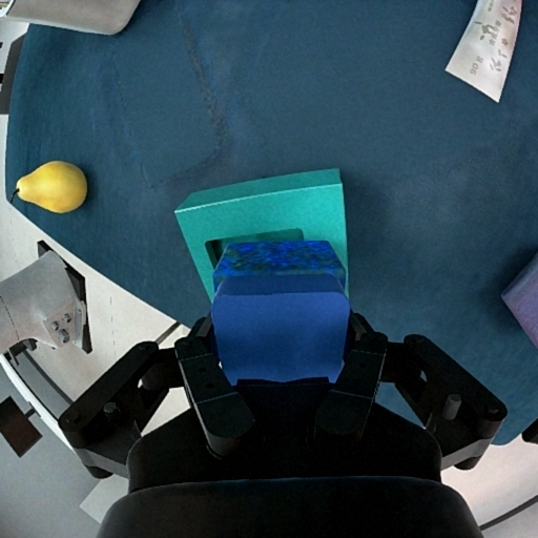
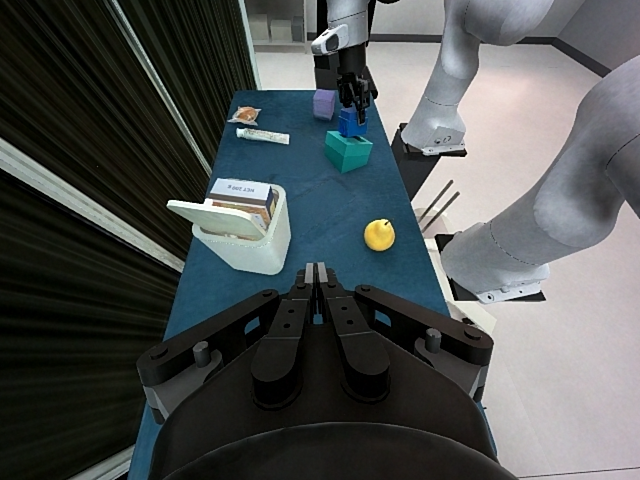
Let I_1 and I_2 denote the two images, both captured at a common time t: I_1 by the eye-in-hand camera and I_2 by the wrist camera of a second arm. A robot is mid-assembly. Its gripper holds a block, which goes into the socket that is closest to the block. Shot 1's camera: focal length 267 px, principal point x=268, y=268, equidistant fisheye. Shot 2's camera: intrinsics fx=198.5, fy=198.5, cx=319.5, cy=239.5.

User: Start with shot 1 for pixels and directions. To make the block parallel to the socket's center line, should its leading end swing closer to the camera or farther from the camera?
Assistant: Closer

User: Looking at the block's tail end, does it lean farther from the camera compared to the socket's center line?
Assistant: No

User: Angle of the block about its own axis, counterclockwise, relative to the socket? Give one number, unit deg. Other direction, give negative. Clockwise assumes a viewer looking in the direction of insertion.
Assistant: -9

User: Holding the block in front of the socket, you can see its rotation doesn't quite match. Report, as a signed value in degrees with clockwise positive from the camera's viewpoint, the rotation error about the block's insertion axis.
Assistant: +9 degrees

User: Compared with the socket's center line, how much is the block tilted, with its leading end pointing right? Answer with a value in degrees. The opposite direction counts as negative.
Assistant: -3

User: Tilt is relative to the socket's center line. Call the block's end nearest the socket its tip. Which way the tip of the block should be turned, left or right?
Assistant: It should be turned to the right.
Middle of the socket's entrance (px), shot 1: x=261, y=275
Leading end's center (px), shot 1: x=279, y=288
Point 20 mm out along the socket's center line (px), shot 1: x=257, y=294
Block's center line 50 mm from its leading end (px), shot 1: x=280, y=335
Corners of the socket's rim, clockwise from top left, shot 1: x=203, y=241, x=302, y=227, x=313, y=305, x=230, y=311
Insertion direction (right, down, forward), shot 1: [0.10, -0.59, 0.80]
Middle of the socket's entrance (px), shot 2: x=352, y=138
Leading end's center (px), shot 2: x=352, y=132
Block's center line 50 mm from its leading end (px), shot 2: x=353, y=113
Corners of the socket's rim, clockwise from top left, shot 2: x=338, y=134, x=354, y=134, x=367, y=142, x=351, y=142
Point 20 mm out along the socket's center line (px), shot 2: x=354, y=131
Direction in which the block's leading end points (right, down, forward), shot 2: [0.05, 0.72, 0.70]
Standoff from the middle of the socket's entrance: 11.3 mm
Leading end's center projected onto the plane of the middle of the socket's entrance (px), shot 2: x=351, y=136
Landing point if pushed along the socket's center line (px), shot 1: x=280, y=277

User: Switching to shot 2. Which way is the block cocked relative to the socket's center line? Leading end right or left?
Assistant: Right

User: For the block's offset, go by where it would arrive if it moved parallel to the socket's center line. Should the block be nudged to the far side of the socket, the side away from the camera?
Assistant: No
